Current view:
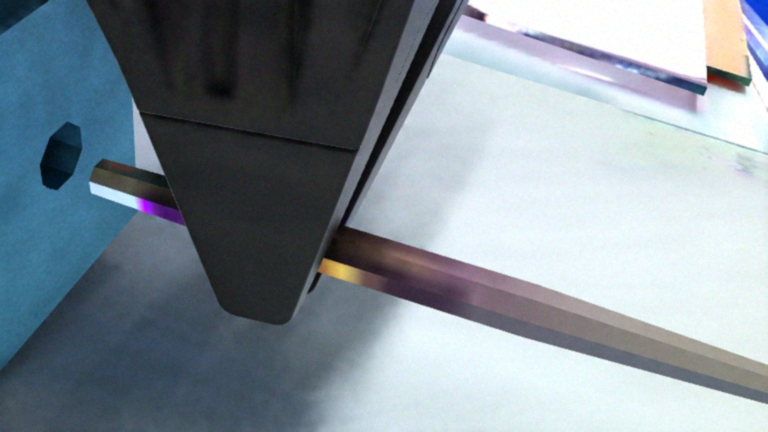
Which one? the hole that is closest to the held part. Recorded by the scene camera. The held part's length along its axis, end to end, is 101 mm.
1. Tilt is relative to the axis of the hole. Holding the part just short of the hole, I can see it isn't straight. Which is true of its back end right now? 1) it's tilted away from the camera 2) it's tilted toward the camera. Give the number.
2
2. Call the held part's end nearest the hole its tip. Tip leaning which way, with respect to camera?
Away from the camera.
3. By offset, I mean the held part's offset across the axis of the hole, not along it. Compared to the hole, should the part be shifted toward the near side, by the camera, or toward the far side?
Toward the near side, 2 mm.
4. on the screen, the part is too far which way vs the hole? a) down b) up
a
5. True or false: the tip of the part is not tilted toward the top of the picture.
True
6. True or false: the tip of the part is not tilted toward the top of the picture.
True
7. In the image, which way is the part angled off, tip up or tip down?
Tip down
